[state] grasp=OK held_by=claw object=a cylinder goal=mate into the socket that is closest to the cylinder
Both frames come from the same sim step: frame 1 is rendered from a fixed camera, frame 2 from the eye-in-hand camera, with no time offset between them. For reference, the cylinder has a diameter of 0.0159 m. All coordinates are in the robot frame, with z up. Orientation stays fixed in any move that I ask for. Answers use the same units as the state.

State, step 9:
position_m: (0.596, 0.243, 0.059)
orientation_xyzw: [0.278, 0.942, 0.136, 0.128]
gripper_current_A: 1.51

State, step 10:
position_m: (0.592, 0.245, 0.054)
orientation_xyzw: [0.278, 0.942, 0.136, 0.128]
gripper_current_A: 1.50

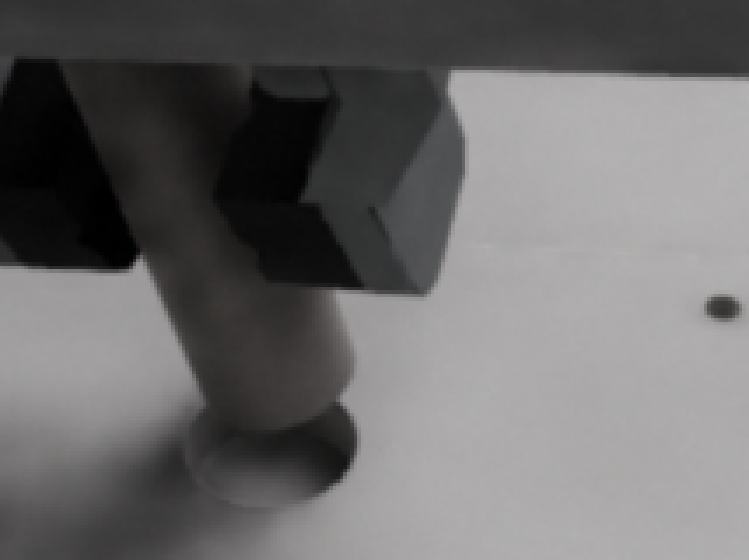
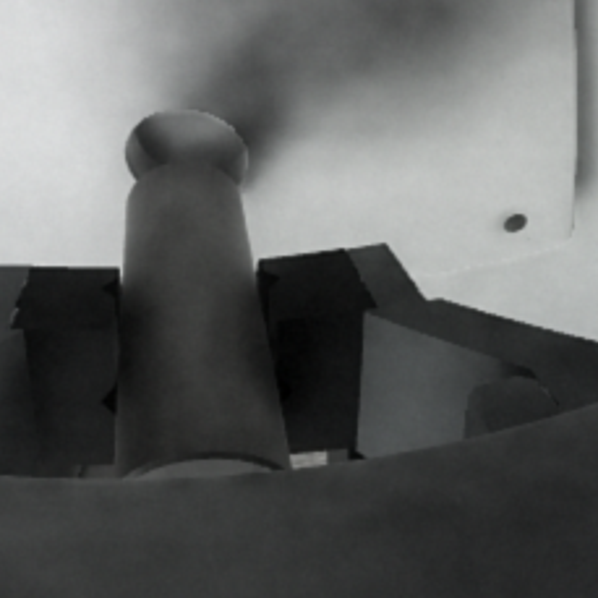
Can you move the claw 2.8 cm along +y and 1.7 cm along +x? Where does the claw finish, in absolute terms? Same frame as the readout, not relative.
(0.609, 0.273, 0.054)
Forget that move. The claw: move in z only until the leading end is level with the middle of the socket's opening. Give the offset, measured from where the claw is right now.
(0.000, 0.000, -0.006)
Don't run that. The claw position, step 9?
(0.596, 0.243, 0.059)
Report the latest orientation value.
[0.278, 0.942, 0.136, 0.128]
